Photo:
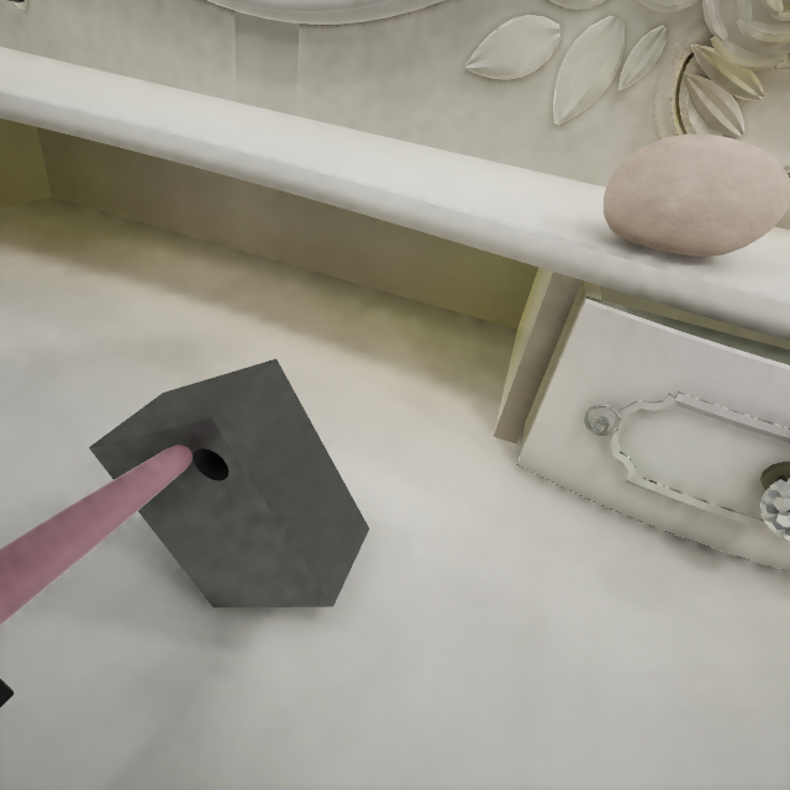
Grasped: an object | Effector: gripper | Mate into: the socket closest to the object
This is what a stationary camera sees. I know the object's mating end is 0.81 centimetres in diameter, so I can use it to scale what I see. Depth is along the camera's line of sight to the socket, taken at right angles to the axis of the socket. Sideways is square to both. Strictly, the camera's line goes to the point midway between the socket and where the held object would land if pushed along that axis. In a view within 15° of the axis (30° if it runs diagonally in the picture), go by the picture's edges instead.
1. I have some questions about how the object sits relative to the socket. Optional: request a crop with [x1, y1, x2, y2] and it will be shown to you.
[70, 380, 290, 600]
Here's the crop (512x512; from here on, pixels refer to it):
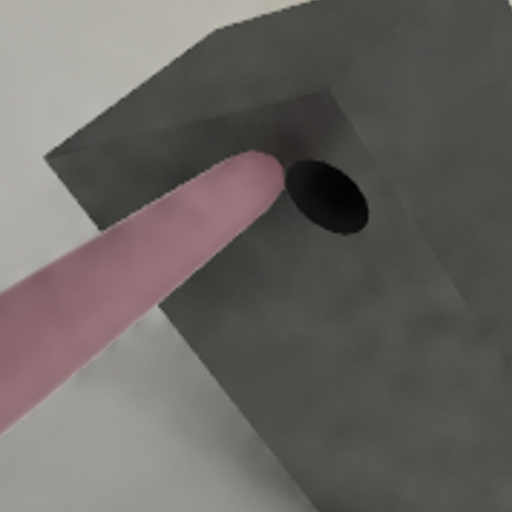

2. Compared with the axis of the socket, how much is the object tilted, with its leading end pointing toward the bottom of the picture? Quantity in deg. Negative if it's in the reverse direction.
7

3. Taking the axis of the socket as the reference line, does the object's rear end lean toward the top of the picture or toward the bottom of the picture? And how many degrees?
7 degrees up

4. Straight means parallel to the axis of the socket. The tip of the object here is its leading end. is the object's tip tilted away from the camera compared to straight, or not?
no

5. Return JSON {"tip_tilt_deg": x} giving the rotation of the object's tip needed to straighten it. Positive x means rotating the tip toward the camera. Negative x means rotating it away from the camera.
{"tip_tilt_deg": -8}

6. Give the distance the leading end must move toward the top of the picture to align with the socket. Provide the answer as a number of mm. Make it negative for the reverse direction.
-5

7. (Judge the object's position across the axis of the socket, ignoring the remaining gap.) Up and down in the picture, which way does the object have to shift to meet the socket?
Down

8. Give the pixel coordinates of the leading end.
(273,165)

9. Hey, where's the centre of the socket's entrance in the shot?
(327,197)

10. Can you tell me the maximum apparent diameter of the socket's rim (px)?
95

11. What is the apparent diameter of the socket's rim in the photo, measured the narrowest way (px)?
58

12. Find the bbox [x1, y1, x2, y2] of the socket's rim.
[285, 160, 369, 234]

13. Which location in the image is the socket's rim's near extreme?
(349,177)

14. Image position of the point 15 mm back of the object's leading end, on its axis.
(129,268)

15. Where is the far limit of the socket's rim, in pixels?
(306,217)

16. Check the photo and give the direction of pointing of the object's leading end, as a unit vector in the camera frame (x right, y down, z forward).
[0.47, -0.47, 0.75]

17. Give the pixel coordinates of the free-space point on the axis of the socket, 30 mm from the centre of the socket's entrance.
(76,456)

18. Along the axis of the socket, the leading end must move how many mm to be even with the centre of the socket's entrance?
1 mm

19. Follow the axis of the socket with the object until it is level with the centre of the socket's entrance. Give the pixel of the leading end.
(281,157)
